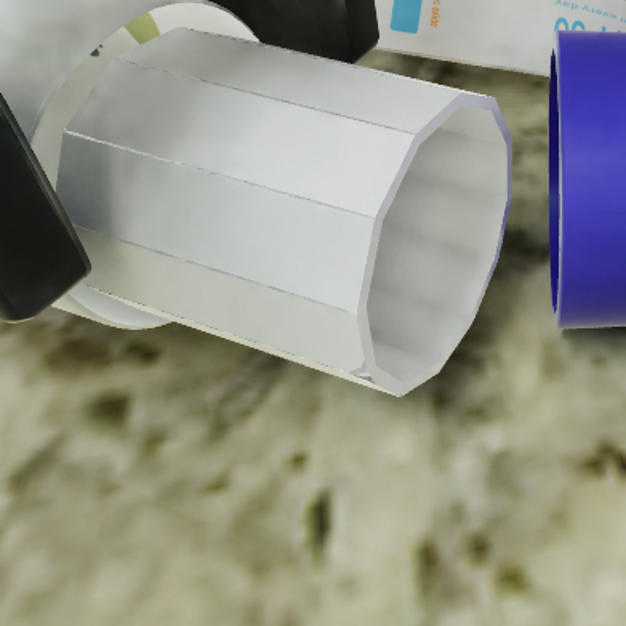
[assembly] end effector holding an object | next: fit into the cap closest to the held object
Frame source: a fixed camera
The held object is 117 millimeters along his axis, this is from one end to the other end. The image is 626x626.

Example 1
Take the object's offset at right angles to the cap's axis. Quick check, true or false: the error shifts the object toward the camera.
True

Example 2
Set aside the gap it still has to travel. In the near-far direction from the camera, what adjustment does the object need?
Move it farther from the camera.

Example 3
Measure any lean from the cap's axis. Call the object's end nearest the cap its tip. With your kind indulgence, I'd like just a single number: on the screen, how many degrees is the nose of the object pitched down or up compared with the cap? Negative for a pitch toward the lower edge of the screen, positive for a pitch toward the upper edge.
-14°

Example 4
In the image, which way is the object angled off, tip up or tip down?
Tip down

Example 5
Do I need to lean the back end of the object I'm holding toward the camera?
Yes.

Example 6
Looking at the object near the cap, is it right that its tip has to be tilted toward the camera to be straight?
No
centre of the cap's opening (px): (554,181)
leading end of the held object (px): (449,243)
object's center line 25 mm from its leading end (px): (248,187)
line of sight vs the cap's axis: 88°
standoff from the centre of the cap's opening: 11.7 mm
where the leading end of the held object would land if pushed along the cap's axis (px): (560,242)
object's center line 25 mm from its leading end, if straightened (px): (197,245)
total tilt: 24°
